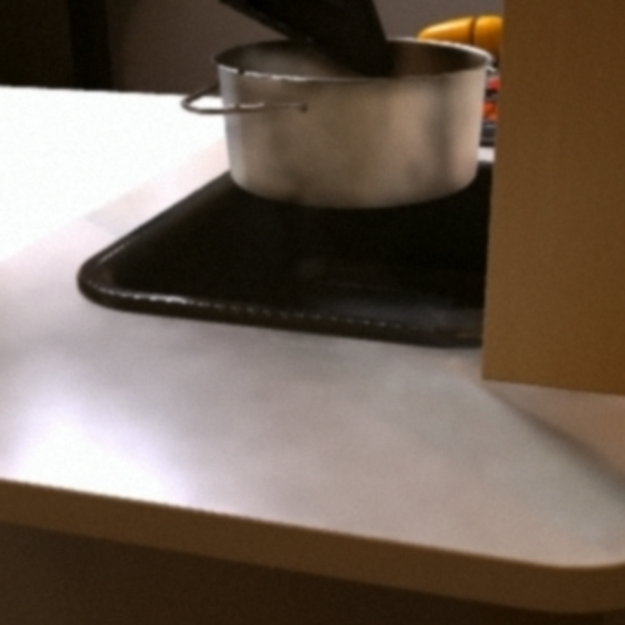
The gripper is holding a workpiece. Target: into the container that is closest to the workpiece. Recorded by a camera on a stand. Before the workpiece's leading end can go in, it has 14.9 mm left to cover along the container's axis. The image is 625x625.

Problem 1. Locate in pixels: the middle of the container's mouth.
(367, 217)

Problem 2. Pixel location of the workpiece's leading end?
(353, 177)

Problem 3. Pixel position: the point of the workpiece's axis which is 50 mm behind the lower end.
(352, 62)

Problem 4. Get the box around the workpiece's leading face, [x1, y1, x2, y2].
[235, 149, 472, 210]

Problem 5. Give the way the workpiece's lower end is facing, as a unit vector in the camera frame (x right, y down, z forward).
[0.00, 0.92, 0.40]

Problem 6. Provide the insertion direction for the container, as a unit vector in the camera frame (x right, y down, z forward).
[-0.02, 0.92, 0.40]

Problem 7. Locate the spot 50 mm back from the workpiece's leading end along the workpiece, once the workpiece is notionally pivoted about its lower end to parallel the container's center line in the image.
(354, 62)

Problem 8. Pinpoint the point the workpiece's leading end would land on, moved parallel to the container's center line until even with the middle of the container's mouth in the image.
(353, 209)

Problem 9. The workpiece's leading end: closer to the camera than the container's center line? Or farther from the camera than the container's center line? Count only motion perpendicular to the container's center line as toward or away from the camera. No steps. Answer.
farther

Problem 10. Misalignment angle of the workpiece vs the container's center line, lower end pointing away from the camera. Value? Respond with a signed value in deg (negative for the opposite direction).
0

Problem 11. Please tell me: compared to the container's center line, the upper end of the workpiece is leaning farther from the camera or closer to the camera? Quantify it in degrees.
0 degrees
